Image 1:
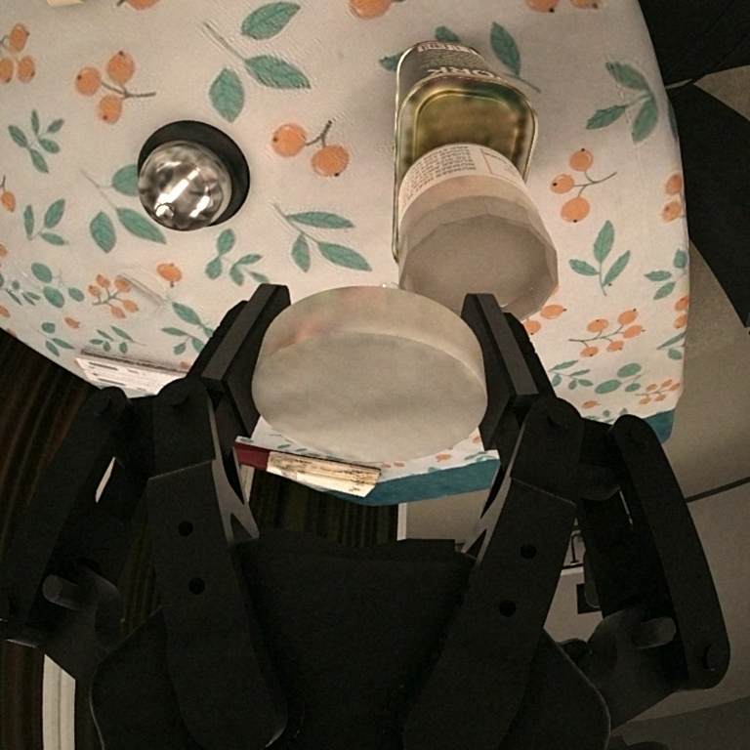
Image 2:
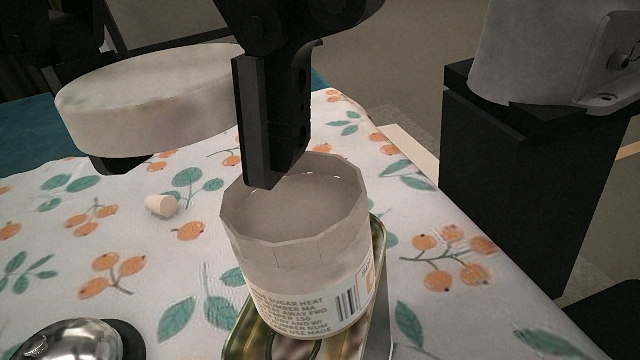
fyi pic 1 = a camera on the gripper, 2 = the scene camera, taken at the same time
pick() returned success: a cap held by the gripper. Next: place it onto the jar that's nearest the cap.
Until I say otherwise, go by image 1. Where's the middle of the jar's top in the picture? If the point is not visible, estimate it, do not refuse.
(480, 283)
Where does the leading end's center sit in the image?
(371, 370)
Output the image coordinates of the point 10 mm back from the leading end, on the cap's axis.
(368, 404)
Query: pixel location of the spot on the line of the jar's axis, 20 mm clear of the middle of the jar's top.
(490, 335)
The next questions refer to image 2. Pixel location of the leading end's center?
(174, 111)
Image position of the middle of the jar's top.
(292, 191)
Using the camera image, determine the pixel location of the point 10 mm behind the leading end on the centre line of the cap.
(162, 79)
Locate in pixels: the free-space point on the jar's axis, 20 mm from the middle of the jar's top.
(279, 139)
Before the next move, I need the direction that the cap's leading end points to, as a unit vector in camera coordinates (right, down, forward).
[0.13, 0.83, 0.54]
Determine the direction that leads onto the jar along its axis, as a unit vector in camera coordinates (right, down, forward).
[0.14, 0.79, 0.60]
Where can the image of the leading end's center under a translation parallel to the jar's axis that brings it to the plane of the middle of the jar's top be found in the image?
(207, 190)
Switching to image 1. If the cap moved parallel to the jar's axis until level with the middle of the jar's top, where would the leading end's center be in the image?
(376, 285)
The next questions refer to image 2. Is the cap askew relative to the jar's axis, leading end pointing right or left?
left
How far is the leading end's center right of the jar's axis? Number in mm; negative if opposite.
-26.6
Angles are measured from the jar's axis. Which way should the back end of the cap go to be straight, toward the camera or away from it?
Toward the camera, by 3°.
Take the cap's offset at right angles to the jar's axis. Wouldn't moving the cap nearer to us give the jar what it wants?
Yes
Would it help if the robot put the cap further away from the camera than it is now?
No
